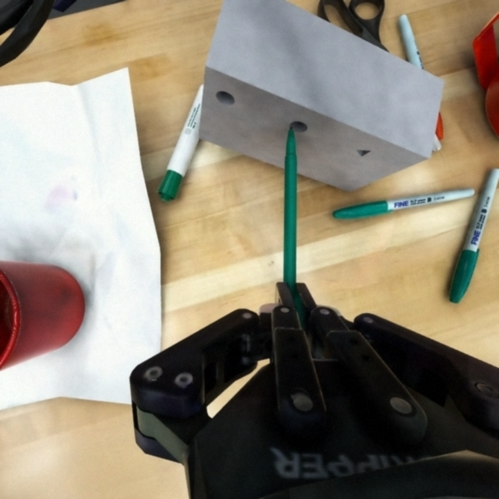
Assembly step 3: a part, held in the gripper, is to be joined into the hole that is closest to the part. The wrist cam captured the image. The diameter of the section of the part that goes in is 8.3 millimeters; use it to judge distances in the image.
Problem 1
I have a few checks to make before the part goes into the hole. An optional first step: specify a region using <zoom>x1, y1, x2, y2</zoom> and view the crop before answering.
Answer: <zoom>230, 90, 330, 190</zoom>
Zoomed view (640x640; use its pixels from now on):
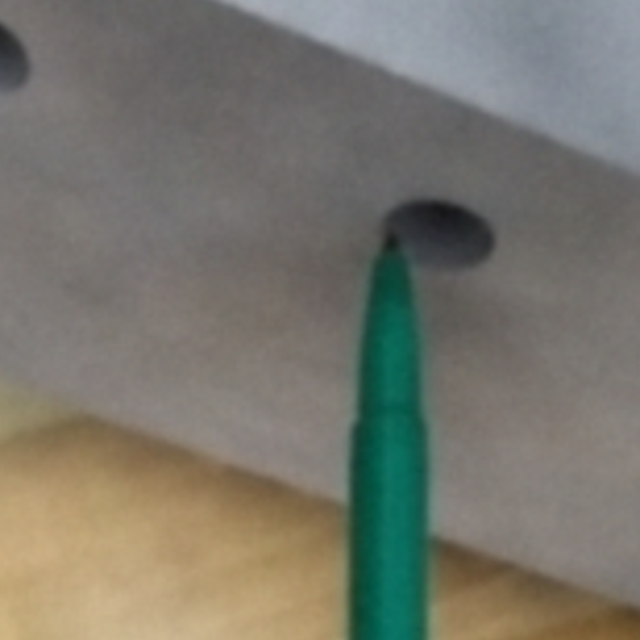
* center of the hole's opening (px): [437, 236]
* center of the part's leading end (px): [390, 232]
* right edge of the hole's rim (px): [494, 248]
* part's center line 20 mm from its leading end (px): [389, 414]
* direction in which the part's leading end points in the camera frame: [0.02, -1.00, 0.08]
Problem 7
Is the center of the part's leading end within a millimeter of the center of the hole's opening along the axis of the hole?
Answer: yes
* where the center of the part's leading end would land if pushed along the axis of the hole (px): [391, 230]
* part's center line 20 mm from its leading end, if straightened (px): [348, 407]
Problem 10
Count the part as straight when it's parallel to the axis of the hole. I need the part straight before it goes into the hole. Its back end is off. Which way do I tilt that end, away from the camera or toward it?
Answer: Toward the camera.
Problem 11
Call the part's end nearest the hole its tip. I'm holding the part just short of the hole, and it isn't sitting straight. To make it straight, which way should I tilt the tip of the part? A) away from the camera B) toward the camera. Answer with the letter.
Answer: A
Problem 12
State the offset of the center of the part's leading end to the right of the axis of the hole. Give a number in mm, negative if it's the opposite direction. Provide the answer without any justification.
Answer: -4.9
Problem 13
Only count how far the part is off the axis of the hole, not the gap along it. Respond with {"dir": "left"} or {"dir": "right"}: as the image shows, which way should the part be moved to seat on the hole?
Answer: {"dir": "right"}
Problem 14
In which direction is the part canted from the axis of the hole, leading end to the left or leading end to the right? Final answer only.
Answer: left
